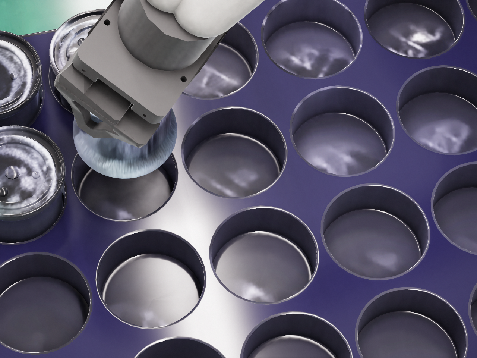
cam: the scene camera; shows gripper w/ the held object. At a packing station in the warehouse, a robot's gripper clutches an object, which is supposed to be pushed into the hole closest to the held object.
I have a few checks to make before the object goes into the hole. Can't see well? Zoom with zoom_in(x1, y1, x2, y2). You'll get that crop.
zoom_in(30, 50, 230, 250)
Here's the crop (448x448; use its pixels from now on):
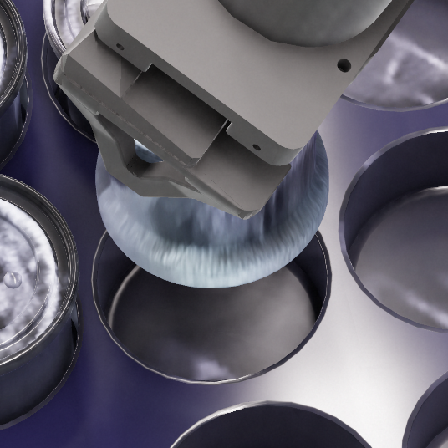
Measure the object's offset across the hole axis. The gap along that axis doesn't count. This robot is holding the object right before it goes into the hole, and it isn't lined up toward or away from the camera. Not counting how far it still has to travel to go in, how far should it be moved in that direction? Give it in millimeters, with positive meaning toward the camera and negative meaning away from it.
+9.1 mm
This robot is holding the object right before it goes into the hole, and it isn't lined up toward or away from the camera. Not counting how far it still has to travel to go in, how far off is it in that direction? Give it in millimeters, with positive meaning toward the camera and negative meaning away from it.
-9.1 mm
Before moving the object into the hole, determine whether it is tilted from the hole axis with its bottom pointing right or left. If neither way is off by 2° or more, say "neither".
neither
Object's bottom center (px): (213, 190)
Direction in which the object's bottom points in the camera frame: [-0.03, 0.50, 0.86]
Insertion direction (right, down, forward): [-0.03, 0.50, 0.87]
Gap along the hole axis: 37.4 mm
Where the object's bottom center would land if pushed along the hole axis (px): (216, 252)
